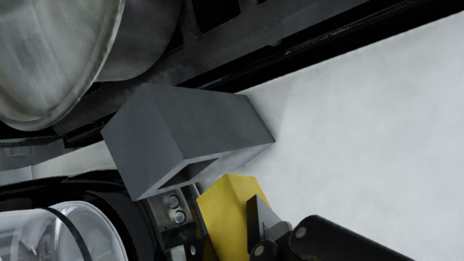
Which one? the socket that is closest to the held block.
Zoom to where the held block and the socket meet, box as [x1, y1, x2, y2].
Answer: [90, 50, 290, 250]
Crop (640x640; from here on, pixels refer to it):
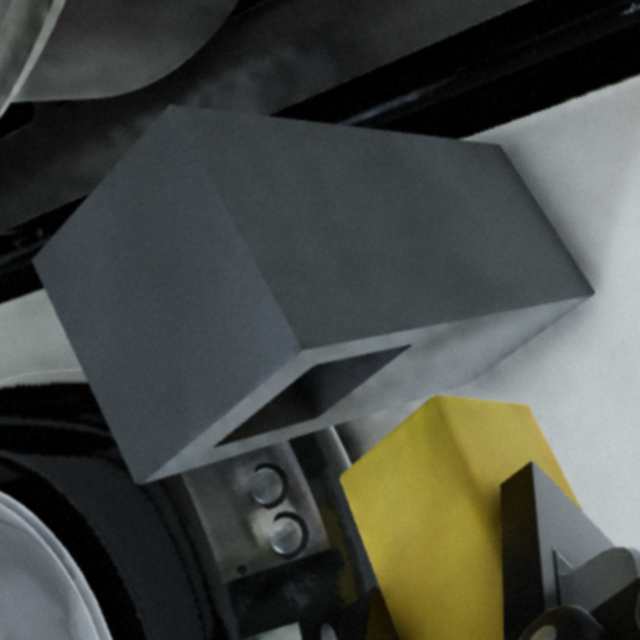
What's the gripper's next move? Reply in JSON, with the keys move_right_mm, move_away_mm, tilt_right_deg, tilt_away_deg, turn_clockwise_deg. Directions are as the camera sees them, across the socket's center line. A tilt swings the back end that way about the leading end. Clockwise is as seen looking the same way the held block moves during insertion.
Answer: {"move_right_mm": -14.5, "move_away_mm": -10.8, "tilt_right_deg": 6, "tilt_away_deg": 15, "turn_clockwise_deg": 0}
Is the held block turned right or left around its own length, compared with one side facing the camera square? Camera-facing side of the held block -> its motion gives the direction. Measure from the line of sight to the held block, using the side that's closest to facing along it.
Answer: Left
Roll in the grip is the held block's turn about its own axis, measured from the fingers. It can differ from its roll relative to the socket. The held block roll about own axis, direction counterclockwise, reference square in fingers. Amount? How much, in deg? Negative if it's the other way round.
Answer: 12
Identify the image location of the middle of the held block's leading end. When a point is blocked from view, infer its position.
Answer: [435, 438]
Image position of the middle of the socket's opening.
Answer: [316, 394]
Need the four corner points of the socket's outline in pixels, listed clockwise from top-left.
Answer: [210, 448], [314, 364], [414, 343], [317, 417]
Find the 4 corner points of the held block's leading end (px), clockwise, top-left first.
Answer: [335, 476], [433, 391], [529, 401], [436, 477]
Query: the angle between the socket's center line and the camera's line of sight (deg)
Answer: 78°
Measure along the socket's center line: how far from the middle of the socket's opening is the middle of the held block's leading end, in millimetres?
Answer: 15.4 mm
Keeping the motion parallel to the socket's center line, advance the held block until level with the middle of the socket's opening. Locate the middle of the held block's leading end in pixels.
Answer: [393, 365]
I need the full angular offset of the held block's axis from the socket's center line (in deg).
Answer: 16°
